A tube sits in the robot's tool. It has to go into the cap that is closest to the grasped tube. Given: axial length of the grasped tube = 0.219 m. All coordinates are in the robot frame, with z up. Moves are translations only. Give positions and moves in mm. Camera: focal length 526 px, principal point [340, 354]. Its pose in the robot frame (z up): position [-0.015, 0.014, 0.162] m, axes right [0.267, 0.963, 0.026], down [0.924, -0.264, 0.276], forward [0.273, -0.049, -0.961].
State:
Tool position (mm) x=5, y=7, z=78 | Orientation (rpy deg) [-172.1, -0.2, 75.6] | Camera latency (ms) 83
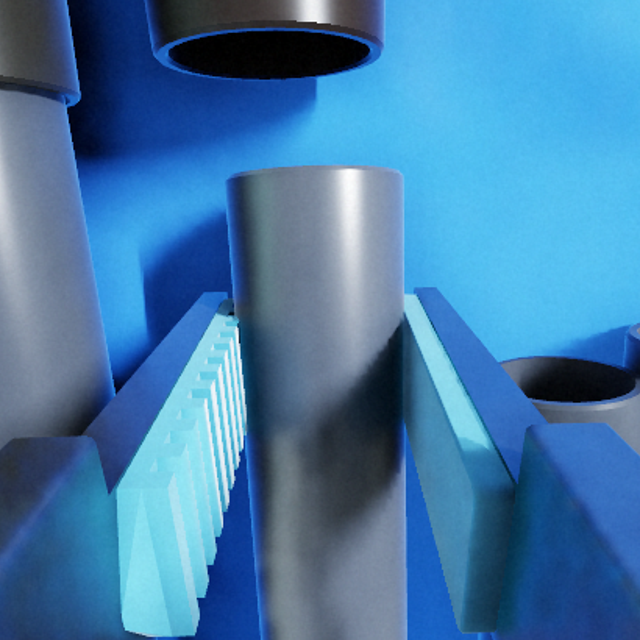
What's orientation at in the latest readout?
[-172.1, -0.2, 75.6]

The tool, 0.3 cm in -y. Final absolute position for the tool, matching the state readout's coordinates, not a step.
x=5, y=4, z=78
